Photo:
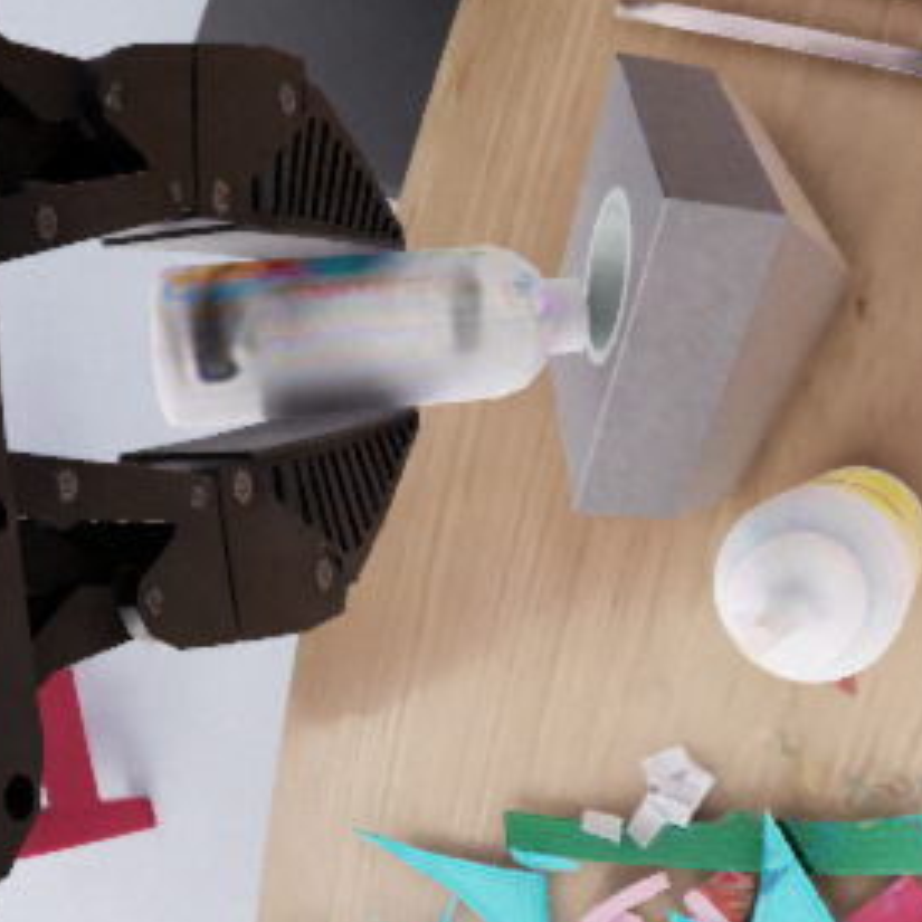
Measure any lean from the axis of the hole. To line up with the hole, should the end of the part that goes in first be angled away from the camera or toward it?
toward

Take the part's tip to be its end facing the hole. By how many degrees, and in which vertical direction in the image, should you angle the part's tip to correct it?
10° down

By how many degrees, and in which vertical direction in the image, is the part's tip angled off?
10° up

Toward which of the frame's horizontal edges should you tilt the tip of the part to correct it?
Toward the bottom edge

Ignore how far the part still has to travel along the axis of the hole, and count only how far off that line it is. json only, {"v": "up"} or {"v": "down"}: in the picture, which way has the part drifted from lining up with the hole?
{"v": "down"}
